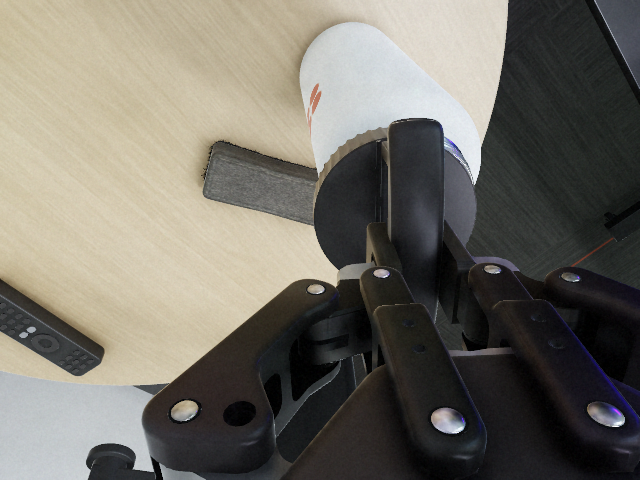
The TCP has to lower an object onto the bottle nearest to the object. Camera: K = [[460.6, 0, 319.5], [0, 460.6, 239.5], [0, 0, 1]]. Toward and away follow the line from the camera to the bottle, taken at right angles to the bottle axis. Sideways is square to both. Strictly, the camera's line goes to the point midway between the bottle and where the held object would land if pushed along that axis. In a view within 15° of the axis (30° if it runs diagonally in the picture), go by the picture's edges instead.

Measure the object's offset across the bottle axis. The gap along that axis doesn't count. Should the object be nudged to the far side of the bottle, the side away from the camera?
Yes
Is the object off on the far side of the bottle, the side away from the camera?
No
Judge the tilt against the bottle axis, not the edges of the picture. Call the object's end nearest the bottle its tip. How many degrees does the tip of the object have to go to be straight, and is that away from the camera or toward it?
10°, toward the camera
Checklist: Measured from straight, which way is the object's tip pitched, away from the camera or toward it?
The tip is pitched 10° away from the camera.
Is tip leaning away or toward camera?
away
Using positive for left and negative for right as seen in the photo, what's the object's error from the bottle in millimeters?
+12 mm
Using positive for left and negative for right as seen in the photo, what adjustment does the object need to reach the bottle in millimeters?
-12 mm
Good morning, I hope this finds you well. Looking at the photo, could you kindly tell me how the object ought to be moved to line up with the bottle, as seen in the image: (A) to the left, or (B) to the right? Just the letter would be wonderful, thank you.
B
